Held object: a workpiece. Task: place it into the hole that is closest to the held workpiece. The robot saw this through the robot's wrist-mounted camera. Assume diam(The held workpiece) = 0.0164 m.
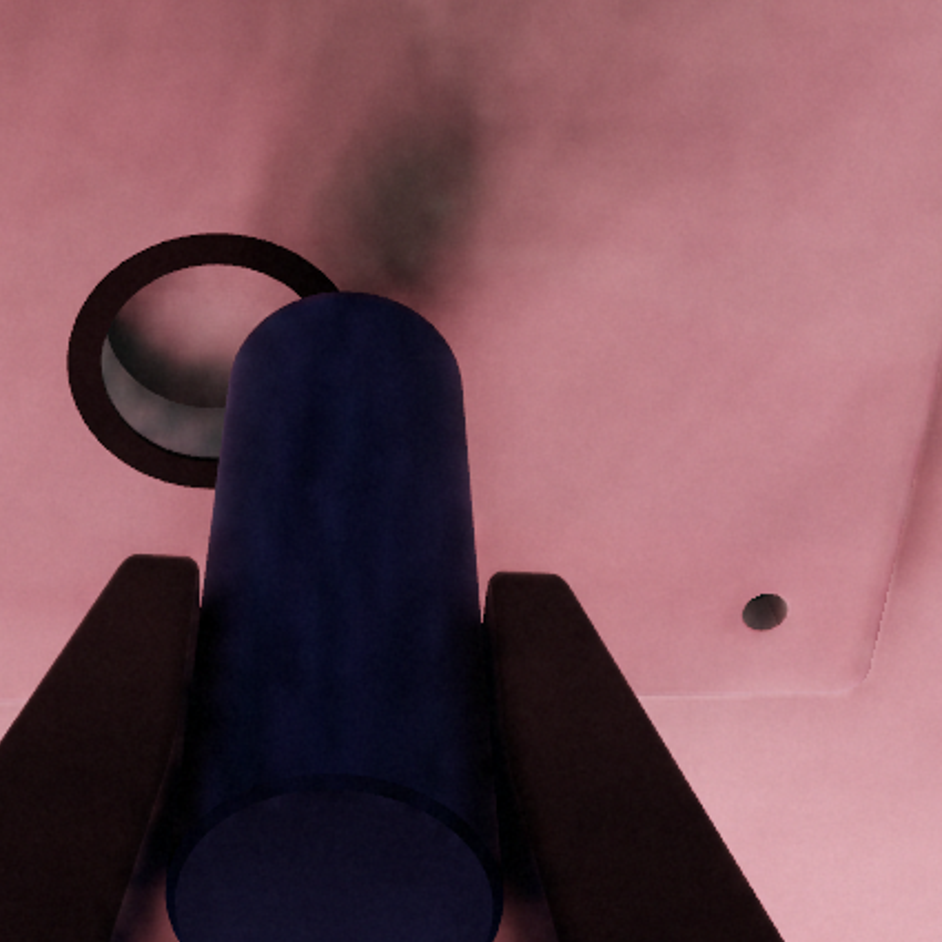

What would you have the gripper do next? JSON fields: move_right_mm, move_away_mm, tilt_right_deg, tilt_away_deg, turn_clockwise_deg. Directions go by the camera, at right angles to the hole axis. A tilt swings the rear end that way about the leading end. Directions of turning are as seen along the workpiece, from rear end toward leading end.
{"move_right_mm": -9.2, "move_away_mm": 2.5, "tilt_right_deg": 5, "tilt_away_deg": 1, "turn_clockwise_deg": 0}
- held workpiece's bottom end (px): [345, 391]
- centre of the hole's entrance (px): [215, 366]
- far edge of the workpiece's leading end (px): [352, 488]
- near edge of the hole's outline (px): [204, 264]
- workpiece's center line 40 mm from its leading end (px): [336, 782]
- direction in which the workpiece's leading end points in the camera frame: [0.04, -0.50, 0.86]
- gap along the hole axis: 9.5 mm
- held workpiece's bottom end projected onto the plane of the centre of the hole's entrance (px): [335, 326]
